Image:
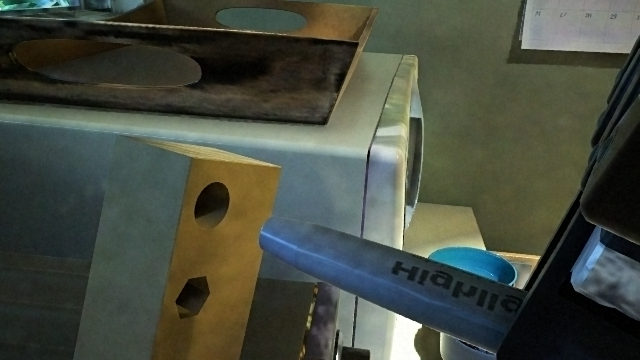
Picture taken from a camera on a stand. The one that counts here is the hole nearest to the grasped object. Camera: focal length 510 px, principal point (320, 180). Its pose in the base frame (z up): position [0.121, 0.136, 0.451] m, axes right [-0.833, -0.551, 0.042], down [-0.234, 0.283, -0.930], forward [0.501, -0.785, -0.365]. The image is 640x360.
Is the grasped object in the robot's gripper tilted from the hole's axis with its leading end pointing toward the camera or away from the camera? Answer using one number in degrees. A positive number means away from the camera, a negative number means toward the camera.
-4
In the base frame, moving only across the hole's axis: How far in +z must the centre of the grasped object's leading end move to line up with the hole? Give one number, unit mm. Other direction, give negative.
1
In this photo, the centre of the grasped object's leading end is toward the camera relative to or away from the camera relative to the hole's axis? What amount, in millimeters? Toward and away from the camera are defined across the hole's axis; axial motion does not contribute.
toward, 1 mm
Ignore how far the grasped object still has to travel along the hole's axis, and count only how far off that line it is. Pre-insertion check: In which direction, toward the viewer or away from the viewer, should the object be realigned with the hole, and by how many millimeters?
Away from the viewer, 1 mm
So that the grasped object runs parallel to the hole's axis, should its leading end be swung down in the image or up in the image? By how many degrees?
0°
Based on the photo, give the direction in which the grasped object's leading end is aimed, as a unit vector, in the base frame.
[1.00, 0.05, 0.04]
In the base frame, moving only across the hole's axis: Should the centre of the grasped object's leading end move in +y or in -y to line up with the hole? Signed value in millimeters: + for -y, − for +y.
2
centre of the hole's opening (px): (212, 205)
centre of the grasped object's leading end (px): (268, 232)
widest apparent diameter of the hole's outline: 49 px
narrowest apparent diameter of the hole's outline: 32 px
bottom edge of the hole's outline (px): (203, 229)
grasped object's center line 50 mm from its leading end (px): (459, 303)
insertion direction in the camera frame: [-0.83, -0.23, 0.50]
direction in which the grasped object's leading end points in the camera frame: [-0.86, -0.26, 0.45]
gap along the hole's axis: 22 mm
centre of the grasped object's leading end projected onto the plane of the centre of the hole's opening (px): (207, 210)
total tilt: 4°
